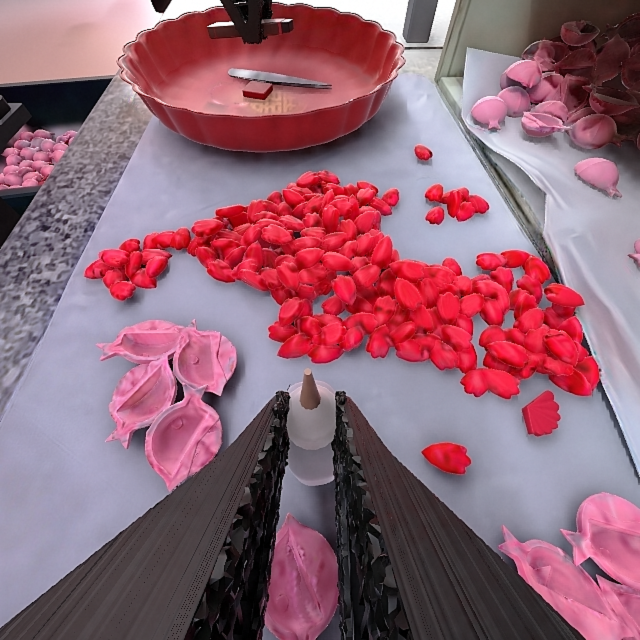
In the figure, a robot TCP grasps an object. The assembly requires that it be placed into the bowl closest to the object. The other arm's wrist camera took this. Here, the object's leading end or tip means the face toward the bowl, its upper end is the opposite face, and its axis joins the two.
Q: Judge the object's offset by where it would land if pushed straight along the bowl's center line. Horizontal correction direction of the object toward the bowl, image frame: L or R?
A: R
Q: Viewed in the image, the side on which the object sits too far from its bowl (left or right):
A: Left
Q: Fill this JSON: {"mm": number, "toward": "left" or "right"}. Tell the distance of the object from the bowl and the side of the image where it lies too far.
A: {"mm": 10, "toward": "left"}
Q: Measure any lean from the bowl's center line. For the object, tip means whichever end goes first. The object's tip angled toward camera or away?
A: toward
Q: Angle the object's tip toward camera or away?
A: away
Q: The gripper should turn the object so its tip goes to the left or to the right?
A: So the tip goes to the left.
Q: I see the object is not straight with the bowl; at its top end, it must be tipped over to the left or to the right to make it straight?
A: It must be tipped to the right.
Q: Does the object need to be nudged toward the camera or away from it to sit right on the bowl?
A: Toward it
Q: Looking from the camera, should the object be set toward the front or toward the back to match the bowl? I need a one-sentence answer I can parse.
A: It should be set toward the front.
